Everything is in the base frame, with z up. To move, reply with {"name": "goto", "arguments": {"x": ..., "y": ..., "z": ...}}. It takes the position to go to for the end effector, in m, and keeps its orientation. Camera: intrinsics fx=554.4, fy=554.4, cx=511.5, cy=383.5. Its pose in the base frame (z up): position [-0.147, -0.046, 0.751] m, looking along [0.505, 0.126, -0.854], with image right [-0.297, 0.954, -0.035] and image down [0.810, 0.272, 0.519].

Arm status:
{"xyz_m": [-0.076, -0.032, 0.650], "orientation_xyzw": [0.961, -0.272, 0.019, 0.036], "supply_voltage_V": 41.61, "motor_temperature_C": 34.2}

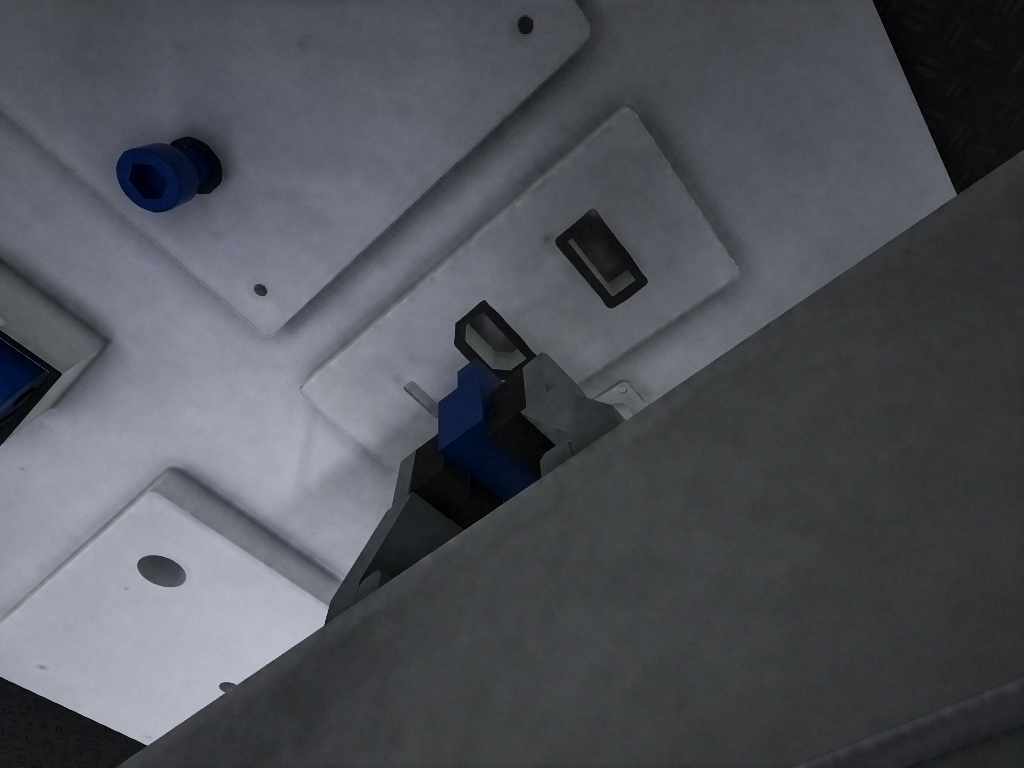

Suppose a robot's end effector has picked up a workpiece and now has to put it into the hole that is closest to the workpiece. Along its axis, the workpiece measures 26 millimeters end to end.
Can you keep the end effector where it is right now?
{"name": "goto", "arguments": {"x": -0.076, "y": -0.032, "z": 0.650}}
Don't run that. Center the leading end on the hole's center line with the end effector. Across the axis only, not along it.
{"name": "goto", "arguments": {"x": -0.076, "y": -0.032, "z": 0.650}}
